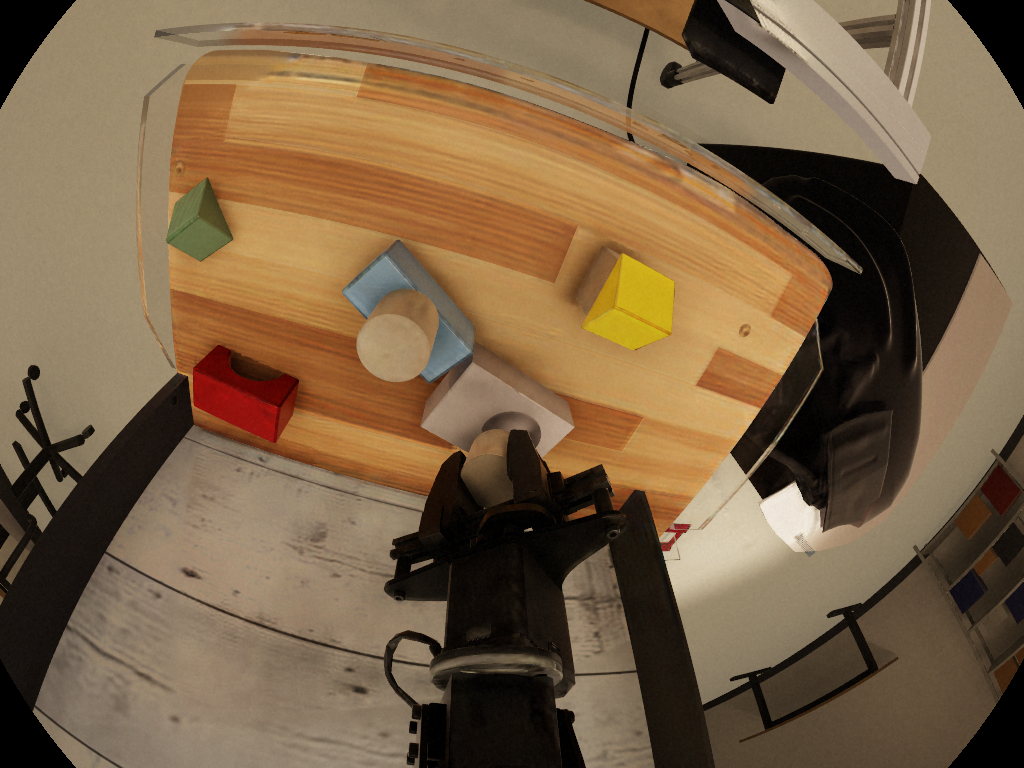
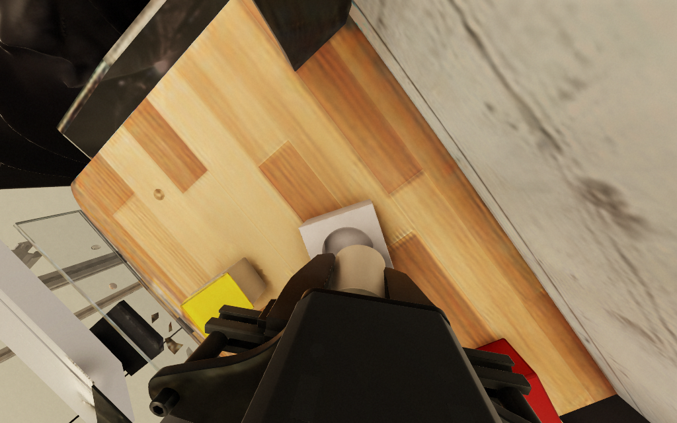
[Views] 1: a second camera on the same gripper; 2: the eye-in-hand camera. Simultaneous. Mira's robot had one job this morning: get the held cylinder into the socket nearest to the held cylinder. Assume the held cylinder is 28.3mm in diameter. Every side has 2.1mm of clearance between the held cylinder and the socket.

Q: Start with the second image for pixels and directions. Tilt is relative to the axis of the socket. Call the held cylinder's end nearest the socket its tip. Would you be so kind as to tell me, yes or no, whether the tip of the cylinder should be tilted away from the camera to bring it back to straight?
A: Yes

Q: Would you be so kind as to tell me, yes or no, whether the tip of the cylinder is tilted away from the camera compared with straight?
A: No

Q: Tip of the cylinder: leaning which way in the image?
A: Right

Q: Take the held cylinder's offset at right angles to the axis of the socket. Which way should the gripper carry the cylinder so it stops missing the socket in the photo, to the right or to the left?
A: It should carry it to the left.

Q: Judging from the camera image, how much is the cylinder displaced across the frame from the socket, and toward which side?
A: 6.9 mm toward the right

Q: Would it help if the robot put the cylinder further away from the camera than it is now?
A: No

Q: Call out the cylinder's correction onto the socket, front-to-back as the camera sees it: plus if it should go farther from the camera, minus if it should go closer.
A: -1.9 mm
